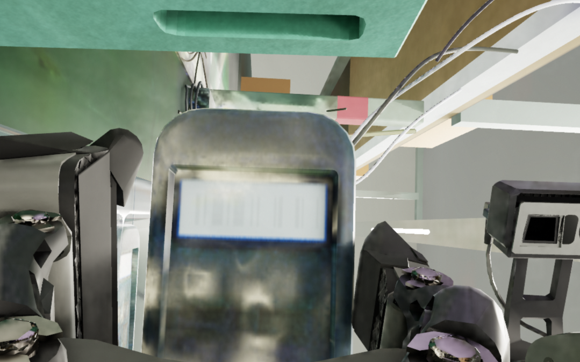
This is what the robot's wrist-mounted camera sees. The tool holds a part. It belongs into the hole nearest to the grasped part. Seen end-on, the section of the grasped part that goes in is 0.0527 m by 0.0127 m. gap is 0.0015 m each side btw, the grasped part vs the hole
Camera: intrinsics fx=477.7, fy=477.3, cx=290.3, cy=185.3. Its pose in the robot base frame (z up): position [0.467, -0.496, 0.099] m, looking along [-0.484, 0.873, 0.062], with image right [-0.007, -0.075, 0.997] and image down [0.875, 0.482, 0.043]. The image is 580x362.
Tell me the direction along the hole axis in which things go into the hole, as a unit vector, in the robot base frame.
[-0.92, -0.39, 0.00]
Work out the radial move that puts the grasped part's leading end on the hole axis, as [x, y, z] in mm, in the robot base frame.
[1.5, -3.4, -0.2]
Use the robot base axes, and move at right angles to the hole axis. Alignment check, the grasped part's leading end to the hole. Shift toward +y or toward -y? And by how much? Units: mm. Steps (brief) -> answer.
Move to the right ≈ -0.3 mm, along [-0.01, 0.01, 1.00]
Move away from the viewer ≈ -3.7 mm, along [-0.39, 0.92, -0.02]
y: -0.3 × 0.01 + -3.7 × 0.92 = -3.4 mm
Final answer: 3.4 mm -y
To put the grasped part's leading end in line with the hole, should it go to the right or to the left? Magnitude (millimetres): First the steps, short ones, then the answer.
Leading end at (257, 111), hole at (260, 26)
Gap along the axis ≈ 22.5 mm
Pushed straight in, it lands at (260, 32)
Its miss has a component of 1.0 px to the right
Scale that way ≈ 3.69 px/mm
Offset = 1.0 / 3.69 = 0.3 mm
Final answer: 0.3 mm left
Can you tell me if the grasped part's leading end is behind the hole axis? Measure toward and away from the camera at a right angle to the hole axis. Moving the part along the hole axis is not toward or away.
Yes
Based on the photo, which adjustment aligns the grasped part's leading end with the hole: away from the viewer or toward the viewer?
Toward
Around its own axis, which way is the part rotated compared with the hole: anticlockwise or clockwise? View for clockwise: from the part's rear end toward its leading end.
Clockwise
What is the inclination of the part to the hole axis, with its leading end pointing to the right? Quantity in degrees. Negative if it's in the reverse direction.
0
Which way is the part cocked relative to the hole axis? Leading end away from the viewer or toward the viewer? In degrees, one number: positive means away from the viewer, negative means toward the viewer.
0
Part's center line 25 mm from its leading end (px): (253, 204)
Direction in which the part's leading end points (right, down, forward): [0.03, -0.99, 0.11]
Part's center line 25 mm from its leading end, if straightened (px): (253, 204)
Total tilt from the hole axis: 0 degrees
